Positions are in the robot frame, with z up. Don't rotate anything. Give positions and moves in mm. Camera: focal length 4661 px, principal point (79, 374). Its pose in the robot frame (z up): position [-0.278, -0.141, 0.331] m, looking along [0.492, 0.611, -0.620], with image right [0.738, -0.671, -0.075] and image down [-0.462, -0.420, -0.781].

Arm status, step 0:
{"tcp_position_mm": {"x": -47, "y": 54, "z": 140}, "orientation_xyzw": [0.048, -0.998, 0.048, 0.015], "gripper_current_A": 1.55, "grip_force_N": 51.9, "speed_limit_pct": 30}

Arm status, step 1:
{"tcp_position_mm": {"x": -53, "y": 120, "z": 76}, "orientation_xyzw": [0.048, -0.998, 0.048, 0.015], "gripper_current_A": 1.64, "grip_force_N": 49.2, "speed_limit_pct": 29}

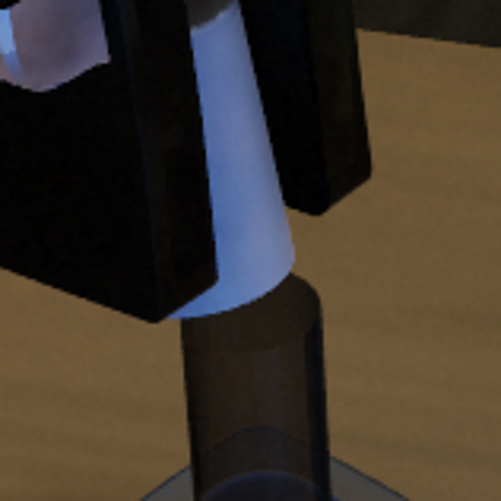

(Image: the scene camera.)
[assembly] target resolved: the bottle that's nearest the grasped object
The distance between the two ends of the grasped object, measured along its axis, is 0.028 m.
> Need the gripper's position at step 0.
{"x": -47, "y": 54, "z": 140}
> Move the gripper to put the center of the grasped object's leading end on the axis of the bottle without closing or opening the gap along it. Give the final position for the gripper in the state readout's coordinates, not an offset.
{"x": -50, "y": 117, "z": 76}
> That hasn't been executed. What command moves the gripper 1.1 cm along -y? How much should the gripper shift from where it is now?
{"x": 0, "y": -11, "z": 0}
